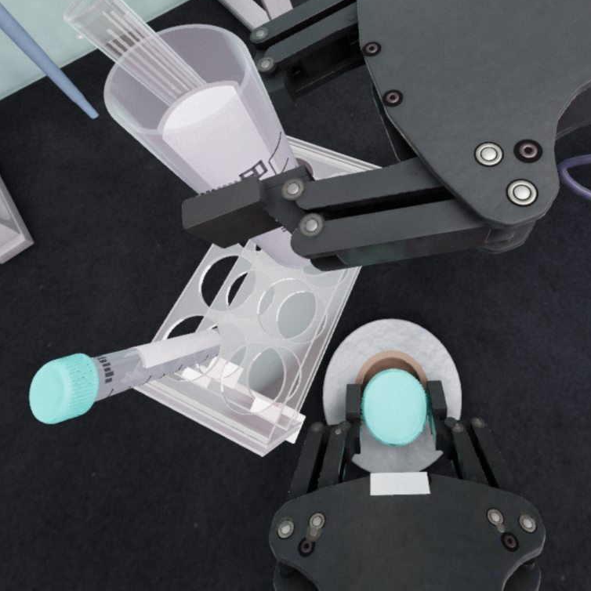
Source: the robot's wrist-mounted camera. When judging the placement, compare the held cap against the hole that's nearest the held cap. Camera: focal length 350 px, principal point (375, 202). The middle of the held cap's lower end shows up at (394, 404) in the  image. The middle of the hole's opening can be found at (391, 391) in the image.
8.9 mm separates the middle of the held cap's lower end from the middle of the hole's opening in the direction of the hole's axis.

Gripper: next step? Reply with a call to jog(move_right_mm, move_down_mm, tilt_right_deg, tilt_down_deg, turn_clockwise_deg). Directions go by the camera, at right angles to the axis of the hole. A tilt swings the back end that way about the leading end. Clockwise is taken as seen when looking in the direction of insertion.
jog(-0.9, -5.7, -1, 1, 0)
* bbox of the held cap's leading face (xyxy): [362, 369, 426, 443]
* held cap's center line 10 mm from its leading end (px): (394, 406)
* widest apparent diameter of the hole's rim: 71 px
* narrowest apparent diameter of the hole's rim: 62 px
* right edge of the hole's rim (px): (423, 391)
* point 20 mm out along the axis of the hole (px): (392, 393)
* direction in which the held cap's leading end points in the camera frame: [0.01, 0.45, 0.89]
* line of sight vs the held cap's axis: 4°
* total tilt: 2°
